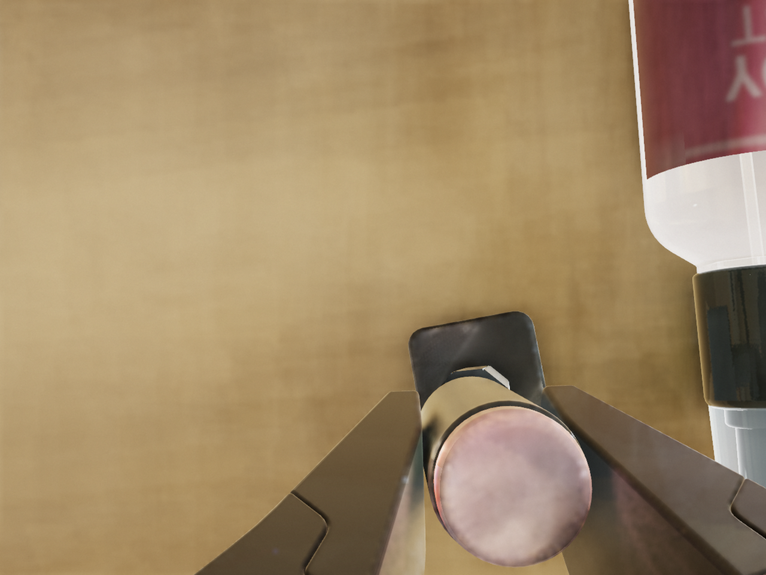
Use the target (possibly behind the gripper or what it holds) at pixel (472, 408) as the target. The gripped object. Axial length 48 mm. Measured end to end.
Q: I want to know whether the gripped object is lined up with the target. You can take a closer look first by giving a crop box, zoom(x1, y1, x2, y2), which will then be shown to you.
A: zoom(360, 345, 590, 575)
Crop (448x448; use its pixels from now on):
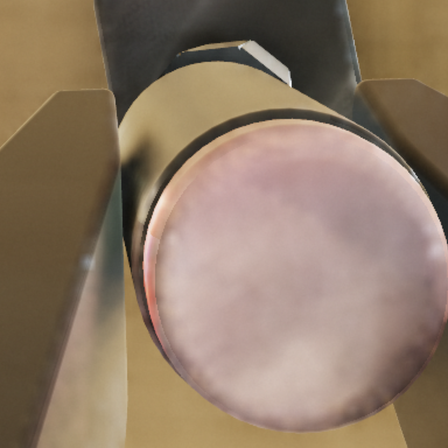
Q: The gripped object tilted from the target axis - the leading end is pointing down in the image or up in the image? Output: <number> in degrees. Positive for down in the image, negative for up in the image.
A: -1
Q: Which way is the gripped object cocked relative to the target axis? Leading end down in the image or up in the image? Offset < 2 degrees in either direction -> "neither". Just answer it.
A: neither
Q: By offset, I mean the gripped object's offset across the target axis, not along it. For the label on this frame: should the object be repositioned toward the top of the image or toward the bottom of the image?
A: Top
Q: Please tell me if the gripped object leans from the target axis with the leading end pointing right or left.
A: left
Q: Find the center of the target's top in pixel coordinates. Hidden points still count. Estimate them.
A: (217, 123)
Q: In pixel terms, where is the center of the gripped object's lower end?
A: (218, 169)
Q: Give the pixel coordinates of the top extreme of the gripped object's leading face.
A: (217, 61)
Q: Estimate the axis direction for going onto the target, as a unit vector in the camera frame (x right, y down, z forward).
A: [0.16, 0.08, 0.98]
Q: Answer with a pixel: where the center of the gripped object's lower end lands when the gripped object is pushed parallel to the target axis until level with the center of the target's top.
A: (219, 166)
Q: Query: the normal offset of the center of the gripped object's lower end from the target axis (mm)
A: 3.5
